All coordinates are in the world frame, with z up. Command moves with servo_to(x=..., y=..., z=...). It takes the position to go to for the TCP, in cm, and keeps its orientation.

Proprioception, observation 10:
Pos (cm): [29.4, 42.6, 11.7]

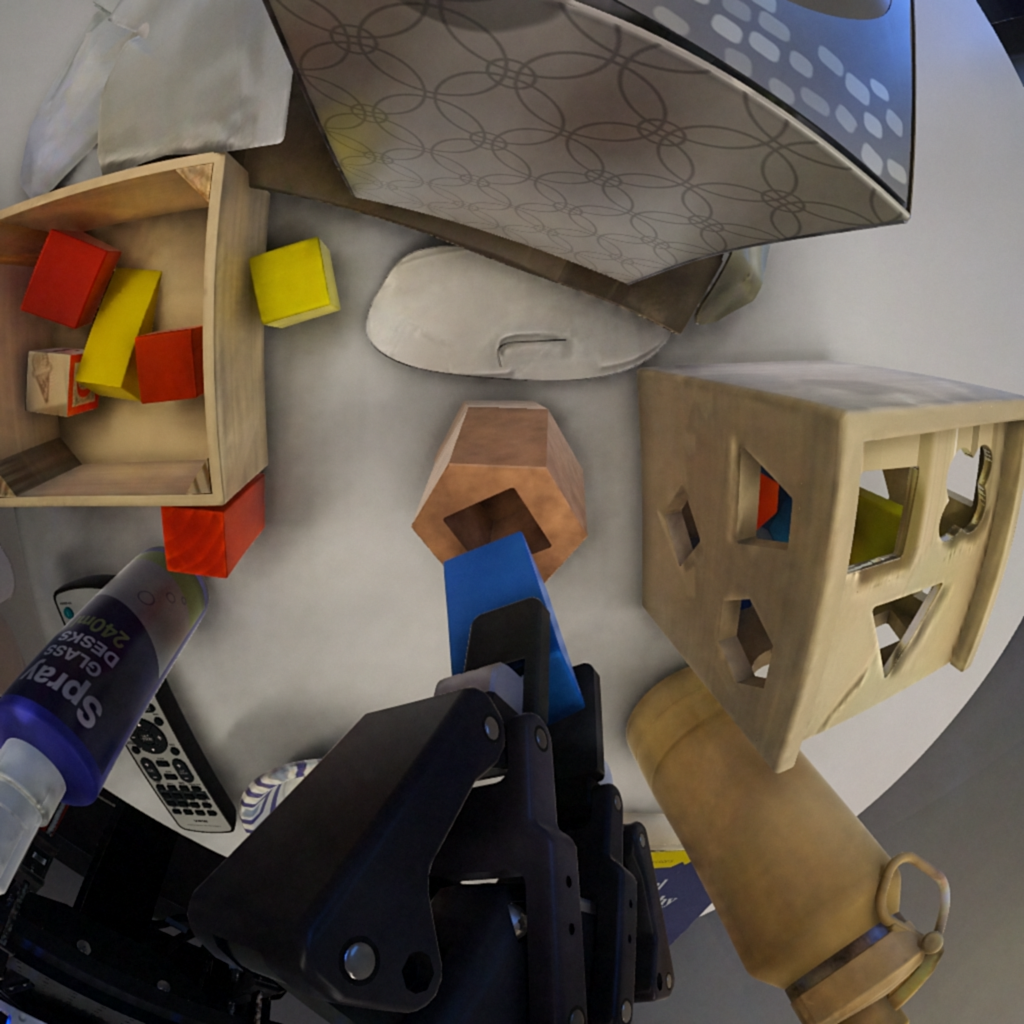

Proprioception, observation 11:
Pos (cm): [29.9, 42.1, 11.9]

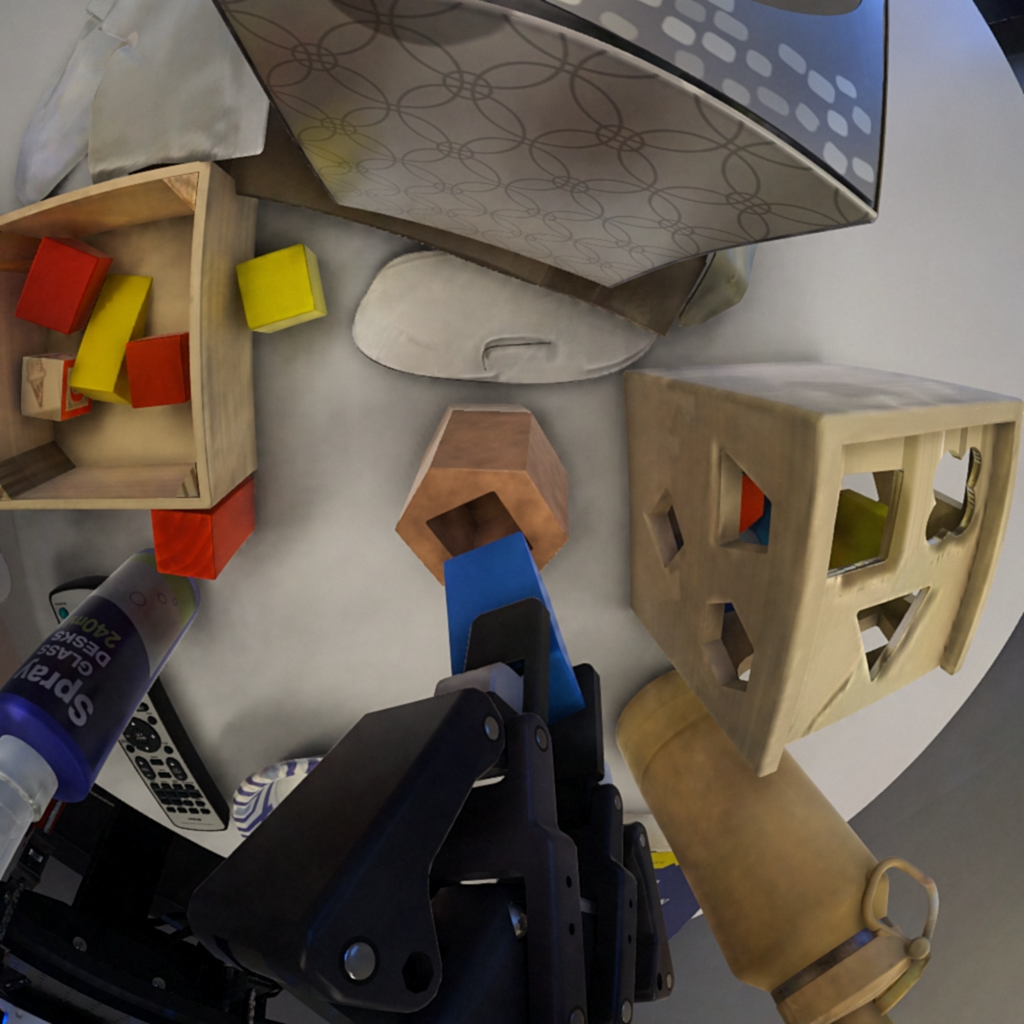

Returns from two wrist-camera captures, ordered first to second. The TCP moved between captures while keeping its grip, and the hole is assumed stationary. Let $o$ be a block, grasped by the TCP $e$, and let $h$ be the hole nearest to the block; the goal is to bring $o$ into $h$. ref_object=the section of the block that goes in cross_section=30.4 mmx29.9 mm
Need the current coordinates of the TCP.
[29.9, 42.1, 11.9]
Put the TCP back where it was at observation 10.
servo_to(x=29.4, y=42.6, z=11.7)
